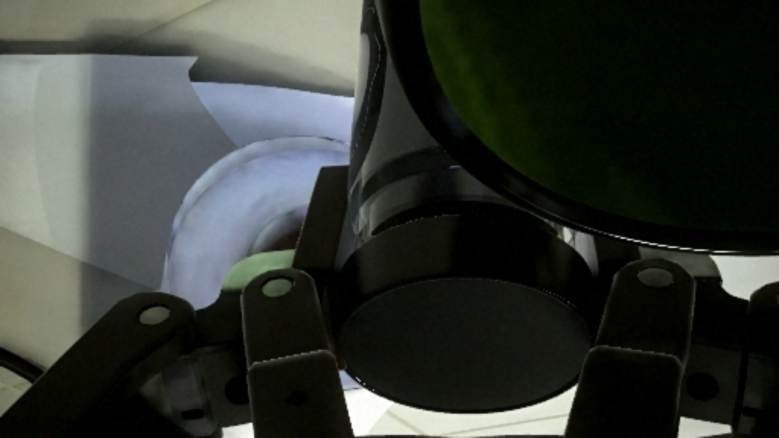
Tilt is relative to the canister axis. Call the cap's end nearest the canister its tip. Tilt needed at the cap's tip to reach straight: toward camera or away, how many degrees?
Toward, 7°
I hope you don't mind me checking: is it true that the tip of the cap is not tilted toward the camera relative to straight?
Yes
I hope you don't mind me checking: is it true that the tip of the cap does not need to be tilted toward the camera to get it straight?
No
